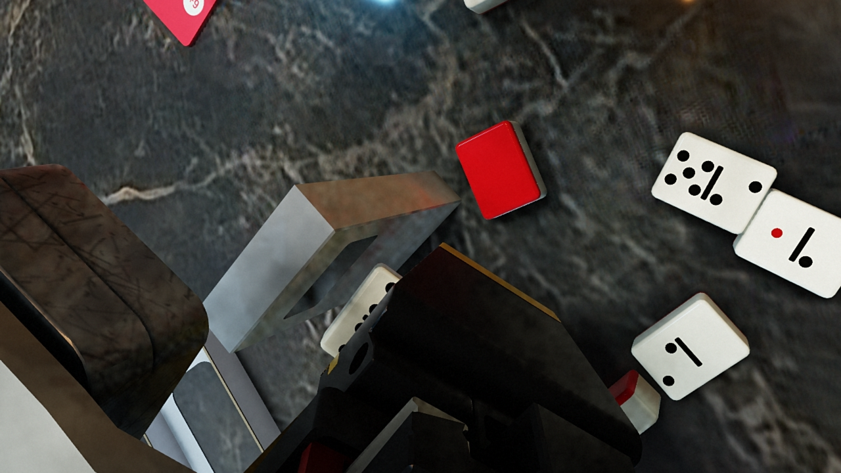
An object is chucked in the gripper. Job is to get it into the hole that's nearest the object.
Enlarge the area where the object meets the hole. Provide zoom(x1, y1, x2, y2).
zoom(240, 220, 430, 410)
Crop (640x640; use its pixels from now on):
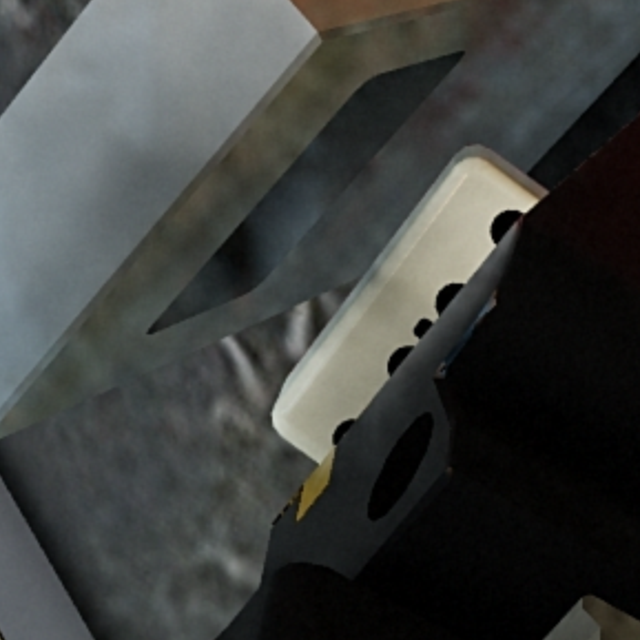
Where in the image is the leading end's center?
(368, 273)
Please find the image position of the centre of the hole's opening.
(306, 192)
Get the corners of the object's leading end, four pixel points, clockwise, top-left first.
(469, 133), (468, 147), (260, 423), (276, 389)
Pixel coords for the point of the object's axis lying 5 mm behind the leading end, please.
(415, 307)
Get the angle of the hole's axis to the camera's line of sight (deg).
76°
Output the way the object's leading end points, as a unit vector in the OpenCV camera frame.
[-0.80, -0.60, -0.08]
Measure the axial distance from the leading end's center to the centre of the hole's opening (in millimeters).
9.0 mm
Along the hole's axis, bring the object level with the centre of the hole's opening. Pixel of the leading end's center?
(302, 195)
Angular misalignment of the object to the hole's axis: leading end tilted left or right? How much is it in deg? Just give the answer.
left, 13°
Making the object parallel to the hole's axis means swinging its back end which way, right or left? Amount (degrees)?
left, 13°
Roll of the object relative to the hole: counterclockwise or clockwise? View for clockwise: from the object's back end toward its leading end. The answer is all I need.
clockwise
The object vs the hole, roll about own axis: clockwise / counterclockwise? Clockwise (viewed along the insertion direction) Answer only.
clockwise
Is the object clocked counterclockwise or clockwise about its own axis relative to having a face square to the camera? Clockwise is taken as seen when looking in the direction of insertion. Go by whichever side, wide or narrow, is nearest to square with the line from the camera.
counterclockwise
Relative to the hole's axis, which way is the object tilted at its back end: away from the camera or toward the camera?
away
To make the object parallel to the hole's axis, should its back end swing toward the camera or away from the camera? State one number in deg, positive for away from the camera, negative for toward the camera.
-14
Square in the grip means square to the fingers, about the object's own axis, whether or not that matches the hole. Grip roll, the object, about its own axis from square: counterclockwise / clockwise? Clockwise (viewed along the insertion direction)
clockwise
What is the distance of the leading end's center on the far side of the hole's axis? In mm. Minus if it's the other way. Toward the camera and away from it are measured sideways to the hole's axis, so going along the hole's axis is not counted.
0.0
